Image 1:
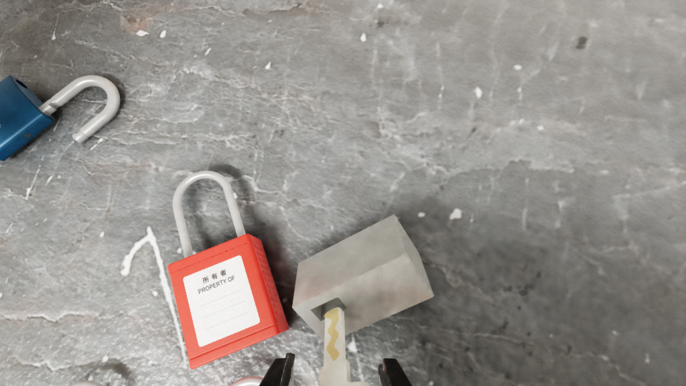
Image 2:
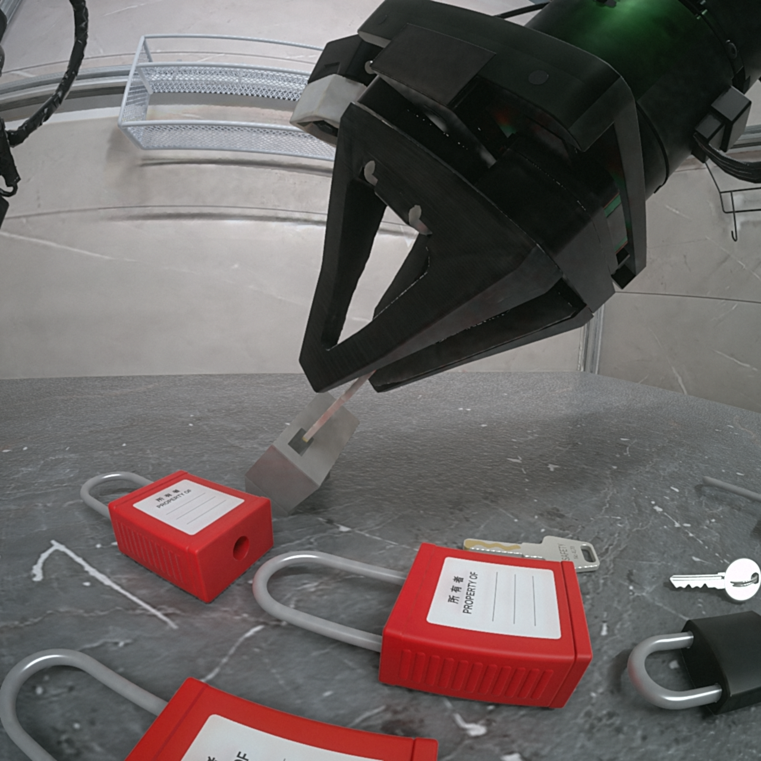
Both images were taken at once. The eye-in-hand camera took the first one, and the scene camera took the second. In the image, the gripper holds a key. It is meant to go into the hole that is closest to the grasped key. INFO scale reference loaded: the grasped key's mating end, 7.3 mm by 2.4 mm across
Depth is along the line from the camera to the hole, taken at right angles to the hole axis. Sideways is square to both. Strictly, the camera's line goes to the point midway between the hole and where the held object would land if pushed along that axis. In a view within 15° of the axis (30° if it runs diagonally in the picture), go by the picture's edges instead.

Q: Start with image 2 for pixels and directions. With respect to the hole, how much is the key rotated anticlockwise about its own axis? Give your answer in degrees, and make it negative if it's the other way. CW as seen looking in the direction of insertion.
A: -1
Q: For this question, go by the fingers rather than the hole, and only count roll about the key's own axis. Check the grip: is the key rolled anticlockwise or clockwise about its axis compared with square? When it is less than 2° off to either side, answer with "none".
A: Anticlockwise
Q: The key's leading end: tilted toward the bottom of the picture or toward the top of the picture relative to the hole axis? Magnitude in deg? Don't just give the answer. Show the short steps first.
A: Leading end at [306, 437]
30 mm back along its center line: [350, 390]
If it were straight, that would be at [351, 392]
The difference has a component of 2.4 px toward the top of the picture
At about 2.96 px/mm, that's 2.4 / 2.96 = 0.8 mm
Its tail end leans asin(0.8 / 30) = 2° that way, so its leading end points toward the bottom of the picture
Answer: Down, 2°
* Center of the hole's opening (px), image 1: [329, 309]
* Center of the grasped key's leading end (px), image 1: [334, 310]
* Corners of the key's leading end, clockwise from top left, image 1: [324, 312], [340, 304], [343, 309], [327, 316]
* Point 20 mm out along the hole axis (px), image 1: [328, 357]
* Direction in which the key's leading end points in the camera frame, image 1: [-0.02, -0.44, 0.90]
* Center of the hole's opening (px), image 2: [301, 441]
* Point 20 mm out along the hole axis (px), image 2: [330, 412]
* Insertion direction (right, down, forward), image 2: [-0.63, 0.60, 0.50]
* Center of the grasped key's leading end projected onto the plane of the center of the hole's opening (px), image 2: [304, 439]
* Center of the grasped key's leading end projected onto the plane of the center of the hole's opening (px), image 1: [334, 307]
